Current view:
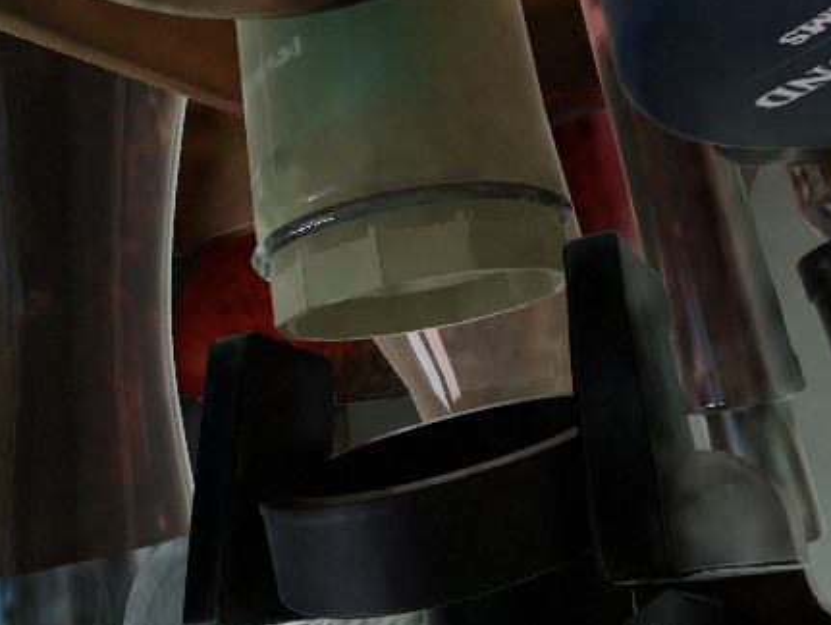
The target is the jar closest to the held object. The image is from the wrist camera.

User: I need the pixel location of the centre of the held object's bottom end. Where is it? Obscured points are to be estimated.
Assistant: [449, 440]

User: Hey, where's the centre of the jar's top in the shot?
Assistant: [427, 308]

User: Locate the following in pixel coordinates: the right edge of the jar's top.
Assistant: [571, 282]

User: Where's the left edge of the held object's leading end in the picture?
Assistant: [261, 492]

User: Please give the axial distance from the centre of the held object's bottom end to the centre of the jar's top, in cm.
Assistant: 1.91 cm

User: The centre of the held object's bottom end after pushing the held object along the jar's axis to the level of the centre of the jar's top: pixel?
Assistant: [426, 300]

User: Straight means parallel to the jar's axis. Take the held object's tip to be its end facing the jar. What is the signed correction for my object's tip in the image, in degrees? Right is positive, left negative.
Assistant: 4°

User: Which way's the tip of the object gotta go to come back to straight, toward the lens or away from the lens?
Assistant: Away

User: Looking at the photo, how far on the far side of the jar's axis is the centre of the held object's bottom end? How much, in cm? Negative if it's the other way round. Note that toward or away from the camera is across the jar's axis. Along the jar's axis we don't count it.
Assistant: -0.62
